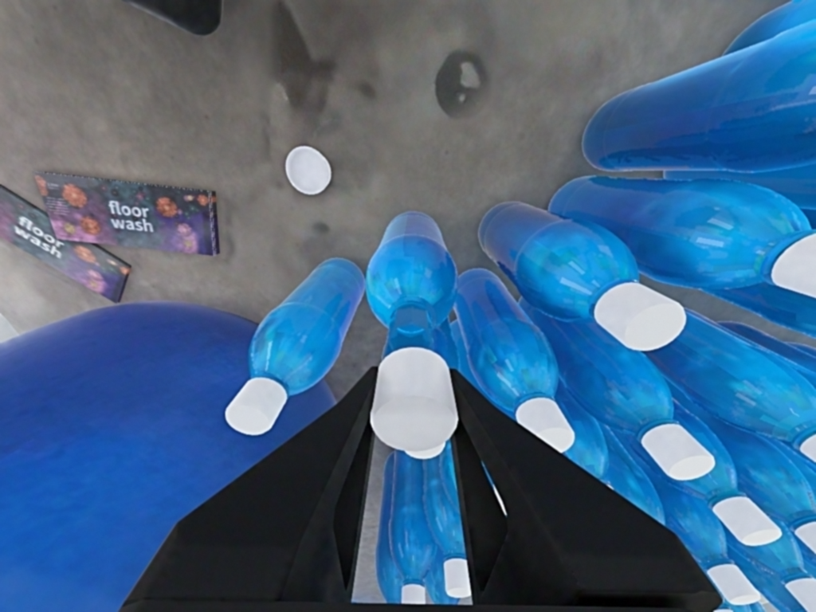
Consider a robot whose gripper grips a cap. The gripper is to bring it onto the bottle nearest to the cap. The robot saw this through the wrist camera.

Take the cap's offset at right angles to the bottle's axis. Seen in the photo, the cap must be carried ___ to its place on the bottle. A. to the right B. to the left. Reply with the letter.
B
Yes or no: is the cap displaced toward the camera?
Yes
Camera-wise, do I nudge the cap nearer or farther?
farther
